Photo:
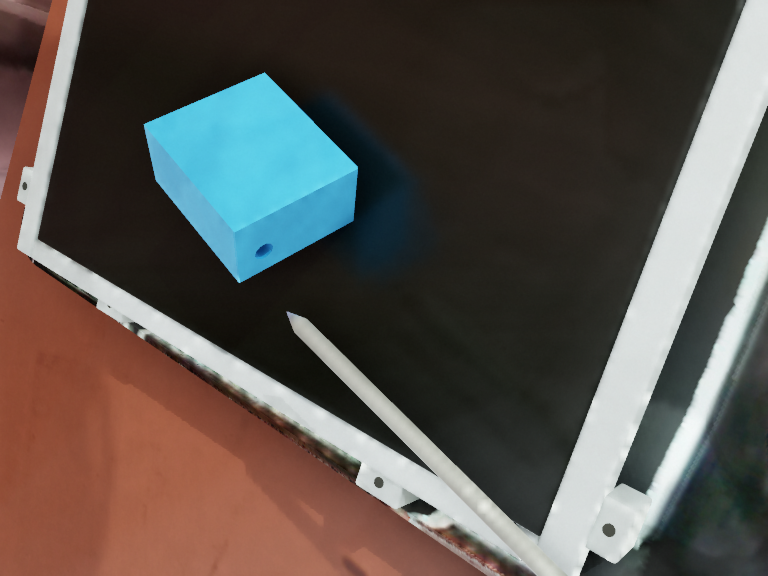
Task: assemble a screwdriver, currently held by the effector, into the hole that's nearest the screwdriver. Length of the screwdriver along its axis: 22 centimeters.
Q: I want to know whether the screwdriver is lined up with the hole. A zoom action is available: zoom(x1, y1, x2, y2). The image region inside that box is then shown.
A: zoom(190, 210, 370, 390)
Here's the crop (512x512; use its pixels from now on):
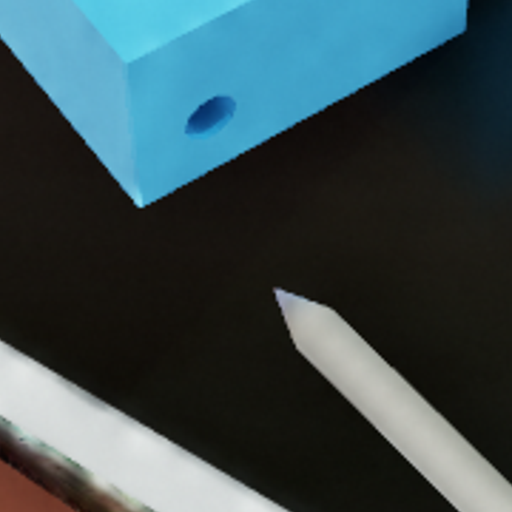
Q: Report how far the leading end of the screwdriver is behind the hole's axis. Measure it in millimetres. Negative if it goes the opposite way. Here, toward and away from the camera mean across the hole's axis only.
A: -4
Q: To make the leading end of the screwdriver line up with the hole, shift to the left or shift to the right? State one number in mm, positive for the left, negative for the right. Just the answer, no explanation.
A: -6
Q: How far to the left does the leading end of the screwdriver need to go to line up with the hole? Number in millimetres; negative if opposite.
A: -6
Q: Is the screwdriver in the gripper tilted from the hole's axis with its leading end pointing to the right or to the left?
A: Left
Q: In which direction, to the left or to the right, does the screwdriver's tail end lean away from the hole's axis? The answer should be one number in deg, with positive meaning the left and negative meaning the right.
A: -5
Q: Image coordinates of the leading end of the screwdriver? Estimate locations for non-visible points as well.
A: (272, 287)
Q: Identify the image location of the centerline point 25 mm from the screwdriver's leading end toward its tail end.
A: (458, 472)
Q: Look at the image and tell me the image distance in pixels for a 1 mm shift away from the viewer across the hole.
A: 5.5
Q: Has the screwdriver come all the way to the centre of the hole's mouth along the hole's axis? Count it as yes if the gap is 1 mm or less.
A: No
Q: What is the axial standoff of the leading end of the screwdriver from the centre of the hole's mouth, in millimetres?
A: 20 mm
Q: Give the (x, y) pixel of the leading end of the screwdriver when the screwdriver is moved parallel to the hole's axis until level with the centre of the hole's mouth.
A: (149, 137)
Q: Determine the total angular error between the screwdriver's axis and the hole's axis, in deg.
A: 5 degrees
